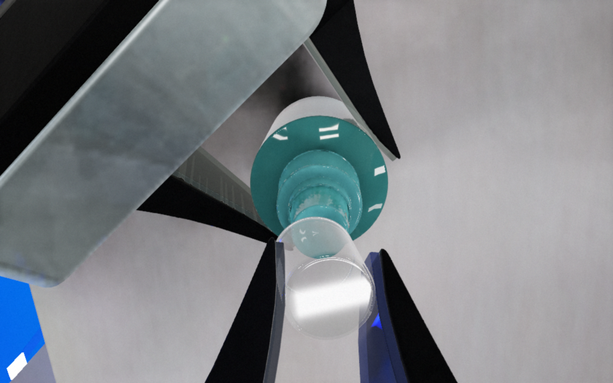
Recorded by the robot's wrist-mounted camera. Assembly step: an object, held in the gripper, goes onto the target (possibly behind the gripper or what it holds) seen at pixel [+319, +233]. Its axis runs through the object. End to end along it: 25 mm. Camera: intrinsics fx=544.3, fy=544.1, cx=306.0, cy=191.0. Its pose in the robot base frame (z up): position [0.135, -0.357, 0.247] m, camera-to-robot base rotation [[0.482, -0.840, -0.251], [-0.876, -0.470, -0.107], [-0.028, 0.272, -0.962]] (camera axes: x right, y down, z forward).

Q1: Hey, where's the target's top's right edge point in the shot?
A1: (349, 234)
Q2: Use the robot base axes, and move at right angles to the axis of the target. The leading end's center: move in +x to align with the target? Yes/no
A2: yes
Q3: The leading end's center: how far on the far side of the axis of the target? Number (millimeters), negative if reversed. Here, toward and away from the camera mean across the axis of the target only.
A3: +4.6
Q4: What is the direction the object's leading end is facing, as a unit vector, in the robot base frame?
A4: [-0.12, 0.10, -0.99]
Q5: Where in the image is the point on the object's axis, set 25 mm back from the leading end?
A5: (329, 298)
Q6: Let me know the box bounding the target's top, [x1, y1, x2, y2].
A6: [291, 205, 348, 259]
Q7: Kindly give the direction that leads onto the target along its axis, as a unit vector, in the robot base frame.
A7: [0.00, 0.00, -1.00]
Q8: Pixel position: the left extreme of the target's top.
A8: (290, 232)
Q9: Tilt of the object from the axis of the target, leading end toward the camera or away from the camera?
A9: away
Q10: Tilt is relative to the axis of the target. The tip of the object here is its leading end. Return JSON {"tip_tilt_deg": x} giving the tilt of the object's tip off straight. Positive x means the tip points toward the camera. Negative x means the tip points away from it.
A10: {"tip_tilt_deg": -3}
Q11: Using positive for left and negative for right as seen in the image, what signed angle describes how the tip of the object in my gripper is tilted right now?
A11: 8°
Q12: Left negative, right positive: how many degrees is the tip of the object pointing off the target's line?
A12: -8°
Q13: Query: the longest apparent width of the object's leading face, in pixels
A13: 84 px
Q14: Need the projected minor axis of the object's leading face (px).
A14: 78 px
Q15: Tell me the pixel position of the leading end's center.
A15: (313, 256)
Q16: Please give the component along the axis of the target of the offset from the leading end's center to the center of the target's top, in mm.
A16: 4.4 mm
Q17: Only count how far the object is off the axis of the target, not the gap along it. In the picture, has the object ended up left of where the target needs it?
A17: Yes
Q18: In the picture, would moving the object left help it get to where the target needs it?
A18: No
